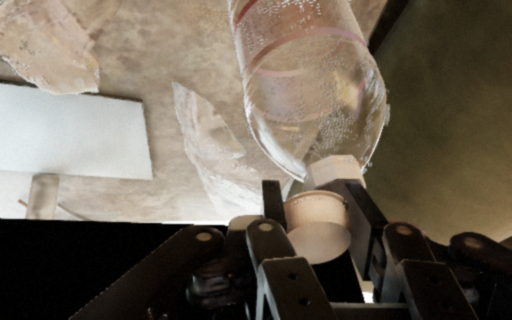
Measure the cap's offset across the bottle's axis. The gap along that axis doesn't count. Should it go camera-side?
No.
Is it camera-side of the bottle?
Yes.
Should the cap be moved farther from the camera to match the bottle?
Yes
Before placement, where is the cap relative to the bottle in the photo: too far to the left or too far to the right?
It's too far to the left.
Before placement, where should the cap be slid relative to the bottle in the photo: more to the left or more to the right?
It should be slid more to the right.
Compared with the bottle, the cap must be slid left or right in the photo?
Right
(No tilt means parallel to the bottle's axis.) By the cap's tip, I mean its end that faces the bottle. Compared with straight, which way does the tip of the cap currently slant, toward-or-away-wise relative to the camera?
Away from the camera
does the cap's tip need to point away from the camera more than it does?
no
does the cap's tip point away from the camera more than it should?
yes
